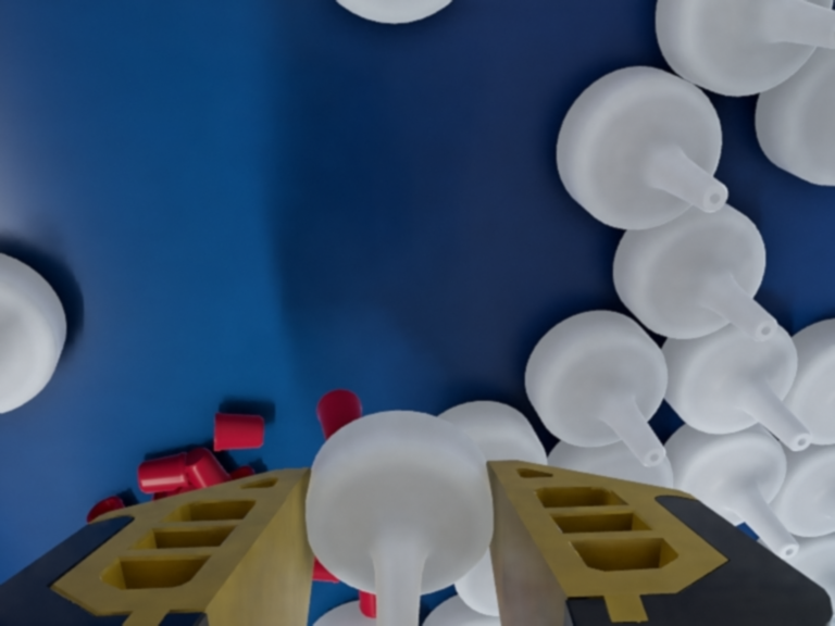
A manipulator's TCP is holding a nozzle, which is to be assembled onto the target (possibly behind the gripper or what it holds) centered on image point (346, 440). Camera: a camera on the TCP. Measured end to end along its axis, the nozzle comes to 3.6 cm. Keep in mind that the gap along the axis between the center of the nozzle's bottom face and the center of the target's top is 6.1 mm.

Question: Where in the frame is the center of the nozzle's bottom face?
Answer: (400, 486)
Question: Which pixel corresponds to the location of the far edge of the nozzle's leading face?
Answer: (416, 554)
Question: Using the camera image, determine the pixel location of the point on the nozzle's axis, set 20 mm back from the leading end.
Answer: (398, 566)
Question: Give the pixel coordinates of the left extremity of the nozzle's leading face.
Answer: (312, 499)
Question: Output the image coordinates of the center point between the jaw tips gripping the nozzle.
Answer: (400, 493)
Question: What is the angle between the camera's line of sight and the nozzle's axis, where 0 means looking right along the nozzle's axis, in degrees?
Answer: 38
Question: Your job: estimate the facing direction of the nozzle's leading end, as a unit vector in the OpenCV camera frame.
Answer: [0.00, -0.44, 0.90]
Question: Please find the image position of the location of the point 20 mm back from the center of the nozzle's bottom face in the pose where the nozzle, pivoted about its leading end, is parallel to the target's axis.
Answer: (424, 567)
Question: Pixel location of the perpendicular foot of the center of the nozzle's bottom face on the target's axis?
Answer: (350, 461)
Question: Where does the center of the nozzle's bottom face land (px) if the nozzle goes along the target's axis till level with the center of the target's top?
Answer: (394, 465)
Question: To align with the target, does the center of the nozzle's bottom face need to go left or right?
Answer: Left
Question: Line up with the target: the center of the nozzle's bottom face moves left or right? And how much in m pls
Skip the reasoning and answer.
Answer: 0.0073 m left
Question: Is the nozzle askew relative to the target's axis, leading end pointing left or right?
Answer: Right
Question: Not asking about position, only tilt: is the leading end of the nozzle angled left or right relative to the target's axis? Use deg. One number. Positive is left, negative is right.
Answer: -11
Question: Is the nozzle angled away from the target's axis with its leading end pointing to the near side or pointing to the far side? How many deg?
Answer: 3° to the far side
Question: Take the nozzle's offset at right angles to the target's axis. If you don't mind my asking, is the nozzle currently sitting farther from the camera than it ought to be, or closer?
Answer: farther
